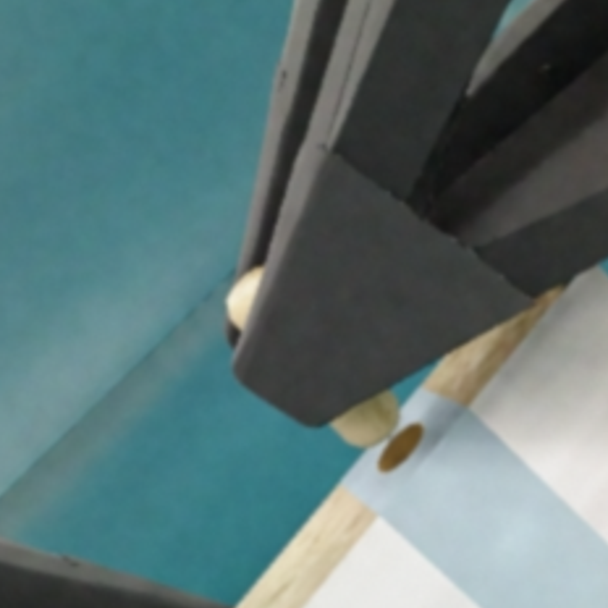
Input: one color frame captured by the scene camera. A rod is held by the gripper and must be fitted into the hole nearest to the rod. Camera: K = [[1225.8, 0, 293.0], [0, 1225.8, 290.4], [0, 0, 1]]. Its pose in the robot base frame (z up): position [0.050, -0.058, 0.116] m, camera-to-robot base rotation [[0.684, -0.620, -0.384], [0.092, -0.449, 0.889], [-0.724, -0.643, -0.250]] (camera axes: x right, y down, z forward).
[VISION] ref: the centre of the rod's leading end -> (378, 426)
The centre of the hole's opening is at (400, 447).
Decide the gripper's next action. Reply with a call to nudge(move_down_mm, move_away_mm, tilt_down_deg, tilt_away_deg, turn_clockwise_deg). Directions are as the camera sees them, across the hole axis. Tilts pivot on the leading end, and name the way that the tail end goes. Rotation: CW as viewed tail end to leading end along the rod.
nudge(0.1, 6.7, 5, 11, 0)
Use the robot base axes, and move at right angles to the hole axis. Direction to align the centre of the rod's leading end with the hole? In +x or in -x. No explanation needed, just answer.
-x
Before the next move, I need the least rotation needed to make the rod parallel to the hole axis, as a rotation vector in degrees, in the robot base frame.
[-7, -10, 0]
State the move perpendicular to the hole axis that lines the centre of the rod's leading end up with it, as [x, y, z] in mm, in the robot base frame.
[-3.0, 6.0, 0.0]
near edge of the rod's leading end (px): (391, 439)
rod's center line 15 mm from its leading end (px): (302, 344)
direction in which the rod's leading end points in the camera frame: [0.61, 0.67, 0.42]
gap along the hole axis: 0.0068 m
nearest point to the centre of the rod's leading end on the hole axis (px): (362, 414)
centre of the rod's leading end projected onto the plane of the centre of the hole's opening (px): (417, 461)
